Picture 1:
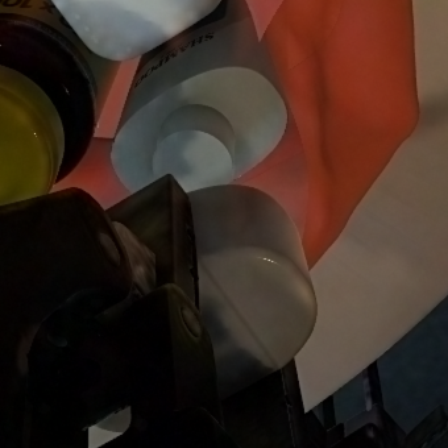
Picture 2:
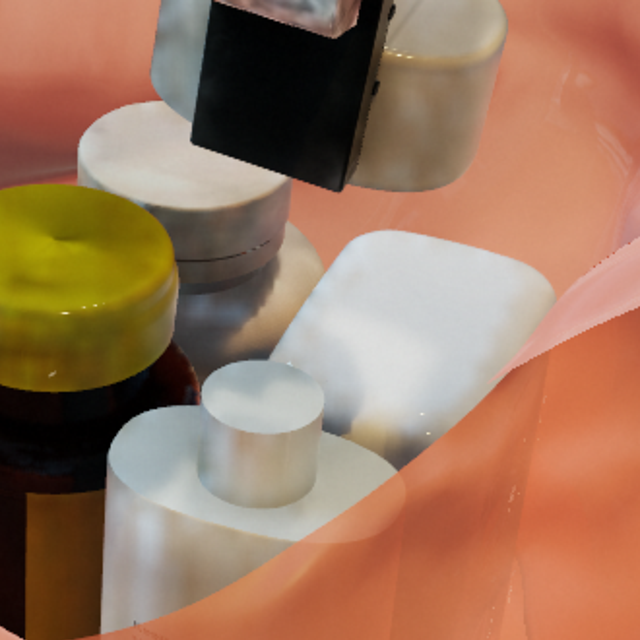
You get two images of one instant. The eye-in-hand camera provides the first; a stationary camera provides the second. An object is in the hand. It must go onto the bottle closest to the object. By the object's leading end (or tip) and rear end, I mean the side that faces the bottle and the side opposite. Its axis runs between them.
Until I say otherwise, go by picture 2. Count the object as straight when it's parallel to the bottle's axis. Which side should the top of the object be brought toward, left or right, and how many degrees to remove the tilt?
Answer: Left, 5°
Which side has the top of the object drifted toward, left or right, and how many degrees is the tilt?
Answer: Right, 5°
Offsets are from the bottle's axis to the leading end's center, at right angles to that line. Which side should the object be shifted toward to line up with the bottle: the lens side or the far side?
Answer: the lens side
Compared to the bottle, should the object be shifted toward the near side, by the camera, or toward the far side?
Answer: Toward the near side, 0.8 mm.
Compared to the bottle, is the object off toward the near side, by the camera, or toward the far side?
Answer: Toward the far side, 0.8 mm.
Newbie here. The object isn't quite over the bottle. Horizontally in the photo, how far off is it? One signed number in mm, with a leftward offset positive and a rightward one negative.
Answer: -3.5 mm
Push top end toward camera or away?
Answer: away
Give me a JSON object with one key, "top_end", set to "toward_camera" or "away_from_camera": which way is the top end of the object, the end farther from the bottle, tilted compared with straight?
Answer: {"top_end": "toward_camera"}
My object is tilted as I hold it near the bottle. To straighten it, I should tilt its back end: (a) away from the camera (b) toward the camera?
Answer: a
